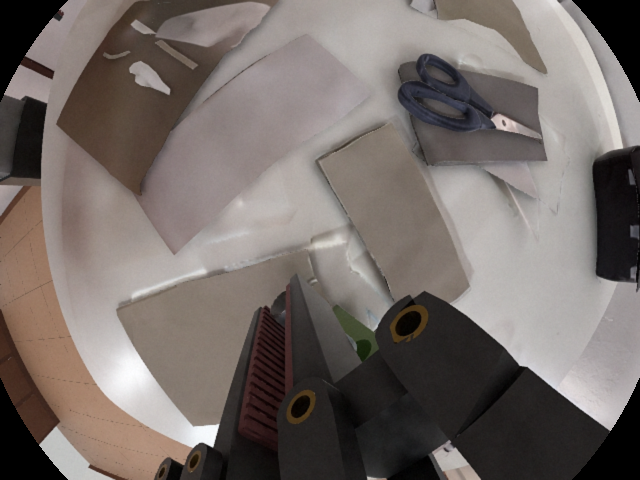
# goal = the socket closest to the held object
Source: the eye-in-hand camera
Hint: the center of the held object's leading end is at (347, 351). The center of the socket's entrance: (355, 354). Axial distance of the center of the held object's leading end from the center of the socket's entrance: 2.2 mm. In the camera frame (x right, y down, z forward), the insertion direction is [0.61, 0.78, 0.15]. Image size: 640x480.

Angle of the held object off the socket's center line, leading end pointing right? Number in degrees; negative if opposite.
8
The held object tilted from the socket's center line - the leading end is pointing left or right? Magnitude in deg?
right, 8 degrees
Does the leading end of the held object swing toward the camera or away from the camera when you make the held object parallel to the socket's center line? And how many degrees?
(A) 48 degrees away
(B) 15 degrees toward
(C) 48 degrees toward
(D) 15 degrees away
B
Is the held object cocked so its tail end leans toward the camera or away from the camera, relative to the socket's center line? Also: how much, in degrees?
toward, 15 degrees
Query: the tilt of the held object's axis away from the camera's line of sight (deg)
43 degrees
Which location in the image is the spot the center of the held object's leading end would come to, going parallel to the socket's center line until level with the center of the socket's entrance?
(349, 353)
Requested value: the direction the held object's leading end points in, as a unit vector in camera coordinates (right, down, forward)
[0.62, 0.66, 0.42]
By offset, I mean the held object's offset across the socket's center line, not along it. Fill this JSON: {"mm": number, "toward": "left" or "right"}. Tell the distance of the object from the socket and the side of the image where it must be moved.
{"mm": 2.3, "toward": "right"}
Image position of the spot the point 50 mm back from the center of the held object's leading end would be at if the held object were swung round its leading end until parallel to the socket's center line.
(290, 288)
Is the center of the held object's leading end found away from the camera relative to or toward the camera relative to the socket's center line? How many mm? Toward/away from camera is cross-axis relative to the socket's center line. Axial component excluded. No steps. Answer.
away, 4.2 mm
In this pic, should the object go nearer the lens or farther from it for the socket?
Nearer
